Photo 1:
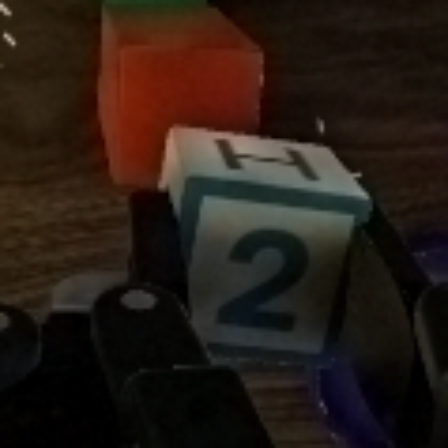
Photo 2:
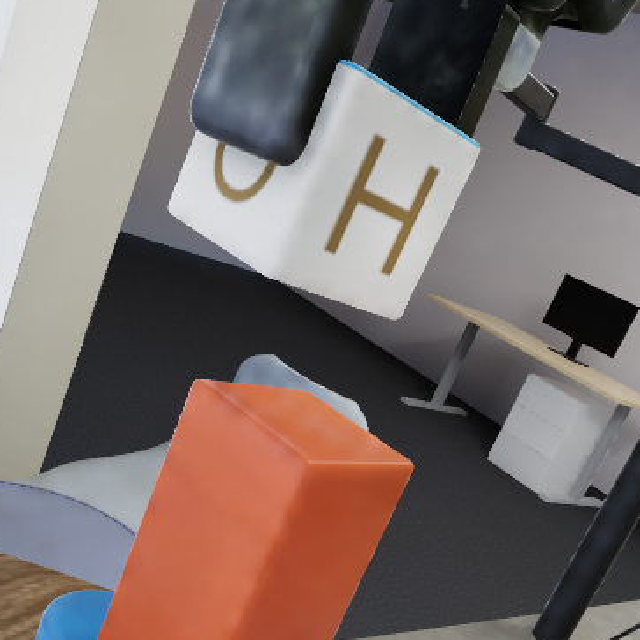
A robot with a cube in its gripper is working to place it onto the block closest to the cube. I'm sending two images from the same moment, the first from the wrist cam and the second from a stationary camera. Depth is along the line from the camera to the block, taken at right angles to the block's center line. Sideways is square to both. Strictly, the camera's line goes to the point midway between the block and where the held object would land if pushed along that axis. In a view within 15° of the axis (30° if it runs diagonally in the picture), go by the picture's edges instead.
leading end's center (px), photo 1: (235, 212)
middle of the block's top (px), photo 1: (188, 118)
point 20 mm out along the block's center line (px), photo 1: (203, 147)
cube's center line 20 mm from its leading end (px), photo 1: (253, 253)
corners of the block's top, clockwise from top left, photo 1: (119, 44), (266, 50), (253, 189), (111, 186)
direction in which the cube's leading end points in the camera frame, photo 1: [-0.02, -0.28, 0.96]
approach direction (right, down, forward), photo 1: [-0.05, -0.29, 0.96]
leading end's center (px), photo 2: (283, 267)
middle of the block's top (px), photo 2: (308, 420)
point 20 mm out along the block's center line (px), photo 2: (353, 312)
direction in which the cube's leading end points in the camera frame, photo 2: [-0.42, 0.86, 0.28]
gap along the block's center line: 0.0218 m
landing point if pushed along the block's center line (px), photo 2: (236, 386)
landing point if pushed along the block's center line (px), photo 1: (216, 175)

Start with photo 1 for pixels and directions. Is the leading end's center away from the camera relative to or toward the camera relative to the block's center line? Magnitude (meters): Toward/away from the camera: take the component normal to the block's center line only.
0.0137 m away

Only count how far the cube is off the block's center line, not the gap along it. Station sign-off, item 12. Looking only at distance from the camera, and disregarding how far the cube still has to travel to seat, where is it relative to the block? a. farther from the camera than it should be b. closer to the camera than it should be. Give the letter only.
a

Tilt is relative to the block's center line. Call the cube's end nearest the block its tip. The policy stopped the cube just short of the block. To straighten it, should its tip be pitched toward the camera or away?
Its tip should be pitched toward the camera.

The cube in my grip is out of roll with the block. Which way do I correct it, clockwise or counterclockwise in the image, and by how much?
Counterclockwise, by 6°.

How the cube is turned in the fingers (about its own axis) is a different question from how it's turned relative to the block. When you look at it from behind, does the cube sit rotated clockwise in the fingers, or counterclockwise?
clockwise

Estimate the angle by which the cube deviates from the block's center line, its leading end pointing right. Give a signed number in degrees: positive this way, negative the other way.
+1

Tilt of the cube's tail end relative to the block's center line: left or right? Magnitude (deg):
1° left

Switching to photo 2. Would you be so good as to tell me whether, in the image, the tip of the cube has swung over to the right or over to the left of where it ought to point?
It has swung 2° over to the left.

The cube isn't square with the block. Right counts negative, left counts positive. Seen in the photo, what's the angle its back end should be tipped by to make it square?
2°
